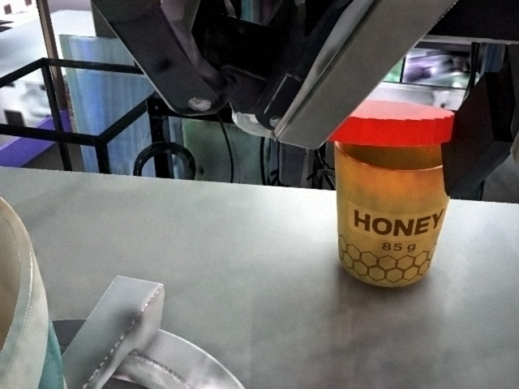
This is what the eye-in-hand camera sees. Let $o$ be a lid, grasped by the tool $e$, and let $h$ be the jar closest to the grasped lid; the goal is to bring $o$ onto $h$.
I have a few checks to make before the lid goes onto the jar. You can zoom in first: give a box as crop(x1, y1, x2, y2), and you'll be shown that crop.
crop(209, 0, 519, 310)
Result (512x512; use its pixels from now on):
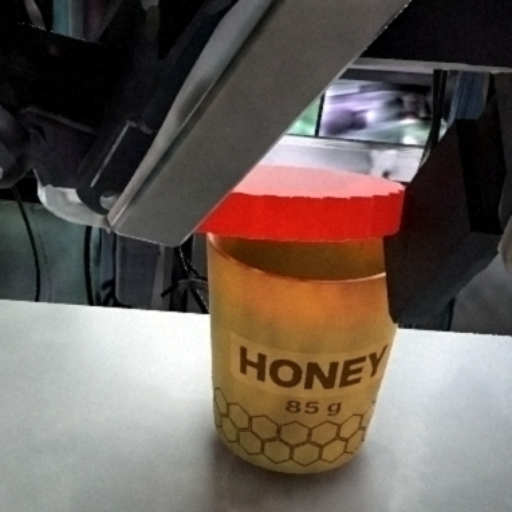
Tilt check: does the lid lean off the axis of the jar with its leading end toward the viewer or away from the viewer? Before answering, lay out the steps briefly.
If it were straight, the lid would be seen about 66° from end-on
It's seen about 81° from end-on
Its top leans 81 - 66 = 15° away from the viewer, so its leading end points toward the viewer
Answer: toward
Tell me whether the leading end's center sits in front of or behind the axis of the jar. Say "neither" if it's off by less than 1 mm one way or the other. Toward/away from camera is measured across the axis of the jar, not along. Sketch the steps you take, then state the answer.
Leading end at (267, 217), jar at (310, 233)
Gap along the axis ≈ 10.9 mm
Pushed straight on, it lands at (262, 266)
Its miss has a component of 36.9 px toward the viewer
Scale that way ≈ 2.1 px/mm
Offset = 36.9 / 2.1 = 17.6 mm
Answer: in front
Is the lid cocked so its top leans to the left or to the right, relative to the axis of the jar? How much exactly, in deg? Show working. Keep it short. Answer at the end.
Leading end at (267, 217)
10 mm back along its center line: (272, 166)
If it were straight, that would be at (272, 169)
The difference has a component of 0.6 px to the left
At about 5.3 px/mm, that's 0.6 / 5.3 = 0.1 mm
Its top leans asin(0.1 / 10) = 1° that way, so its leading end points to the right
Answer: 1° left
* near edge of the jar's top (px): (307, 282)
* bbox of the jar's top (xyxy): [206, 192, 420, 282]
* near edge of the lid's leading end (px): (260, 240)
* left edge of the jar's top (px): (206, 224)
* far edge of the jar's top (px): (313, 193)
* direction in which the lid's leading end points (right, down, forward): [-0.03, 0.96, 0.28]
